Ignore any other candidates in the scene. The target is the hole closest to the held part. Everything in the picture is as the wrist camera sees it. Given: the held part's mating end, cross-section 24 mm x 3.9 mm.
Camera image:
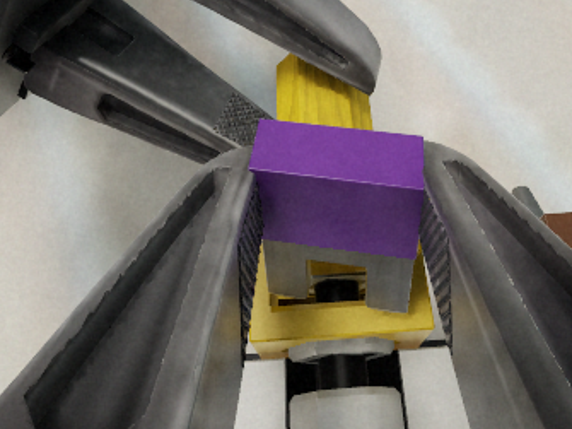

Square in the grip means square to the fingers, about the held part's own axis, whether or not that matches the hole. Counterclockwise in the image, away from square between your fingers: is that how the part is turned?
No
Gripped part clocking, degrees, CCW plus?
-8°
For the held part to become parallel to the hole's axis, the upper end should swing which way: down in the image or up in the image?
Down
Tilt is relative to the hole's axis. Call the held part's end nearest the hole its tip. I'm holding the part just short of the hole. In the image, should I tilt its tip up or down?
Up
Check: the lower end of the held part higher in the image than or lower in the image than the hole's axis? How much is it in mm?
Lower, 2.2 mm
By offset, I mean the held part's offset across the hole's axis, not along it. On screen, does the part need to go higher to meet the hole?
Yes
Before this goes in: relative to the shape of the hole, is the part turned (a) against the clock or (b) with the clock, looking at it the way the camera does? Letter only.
b
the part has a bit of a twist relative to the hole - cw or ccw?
cw
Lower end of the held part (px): x=337, y=298
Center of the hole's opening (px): x=338, y=284
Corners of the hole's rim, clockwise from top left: x=270, y=267, x=404, y=257, x=410, y=301, x=270, y=311
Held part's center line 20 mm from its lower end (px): x=337, y=237
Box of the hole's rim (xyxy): [270, 257, 410, 311]
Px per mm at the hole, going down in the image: 6.9
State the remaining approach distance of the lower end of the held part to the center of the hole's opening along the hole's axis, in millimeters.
Can't tell exactly from nearly end-on: about 0 to 3 mm. A look from the side would help.
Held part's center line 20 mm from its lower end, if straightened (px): x=339, y=274
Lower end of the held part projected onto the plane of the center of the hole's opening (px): x=337, y=299
